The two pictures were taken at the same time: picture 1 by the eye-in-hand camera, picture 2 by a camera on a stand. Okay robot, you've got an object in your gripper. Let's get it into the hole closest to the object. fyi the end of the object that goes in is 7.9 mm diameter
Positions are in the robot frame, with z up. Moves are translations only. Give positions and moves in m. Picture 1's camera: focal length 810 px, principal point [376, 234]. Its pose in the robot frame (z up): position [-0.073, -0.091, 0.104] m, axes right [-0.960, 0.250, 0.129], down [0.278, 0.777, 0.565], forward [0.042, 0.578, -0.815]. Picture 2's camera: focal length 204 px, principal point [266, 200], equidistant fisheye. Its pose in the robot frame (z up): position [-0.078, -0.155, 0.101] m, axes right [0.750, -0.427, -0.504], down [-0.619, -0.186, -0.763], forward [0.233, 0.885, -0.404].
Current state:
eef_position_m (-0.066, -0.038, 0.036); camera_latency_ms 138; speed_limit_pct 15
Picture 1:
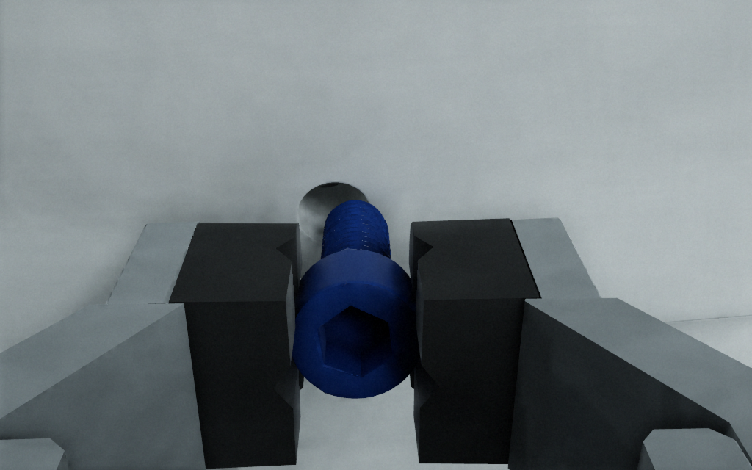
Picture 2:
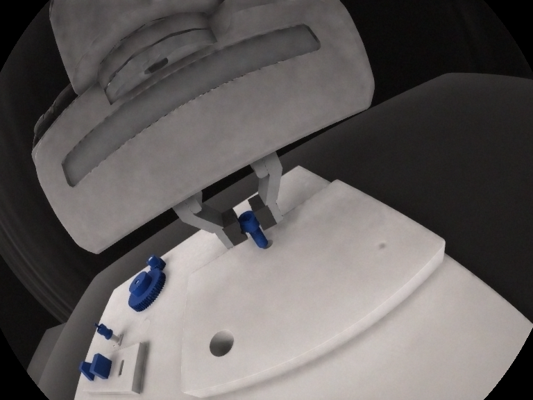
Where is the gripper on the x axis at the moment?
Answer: -0.066
